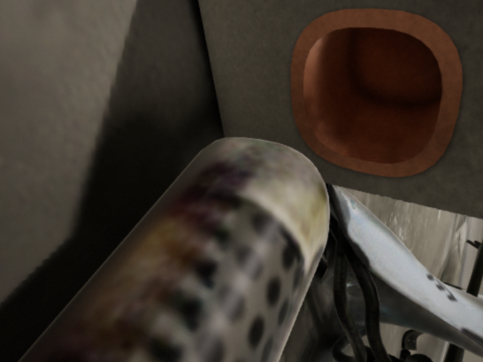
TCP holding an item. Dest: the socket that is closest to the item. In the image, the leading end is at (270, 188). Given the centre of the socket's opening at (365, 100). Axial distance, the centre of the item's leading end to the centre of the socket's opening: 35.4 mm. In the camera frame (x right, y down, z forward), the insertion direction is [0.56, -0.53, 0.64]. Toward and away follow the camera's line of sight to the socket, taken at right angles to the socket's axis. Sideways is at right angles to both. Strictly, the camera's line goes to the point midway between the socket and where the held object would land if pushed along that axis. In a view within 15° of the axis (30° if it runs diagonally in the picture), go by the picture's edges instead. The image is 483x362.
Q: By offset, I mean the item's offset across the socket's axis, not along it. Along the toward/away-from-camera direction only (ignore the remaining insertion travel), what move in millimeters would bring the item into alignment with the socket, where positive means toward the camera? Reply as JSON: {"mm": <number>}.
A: {"mm": 11.4}

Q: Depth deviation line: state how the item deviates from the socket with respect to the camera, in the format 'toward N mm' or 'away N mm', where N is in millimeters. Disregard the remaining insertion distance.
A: away 11.4 mm
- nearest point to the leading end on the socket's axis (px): (308, 173)
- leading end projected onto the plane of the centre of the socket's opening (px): (329, 119)
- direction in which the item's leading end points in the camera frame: [0.47, -0.60, 0.65]
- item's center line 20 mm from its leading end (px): (229, 253)
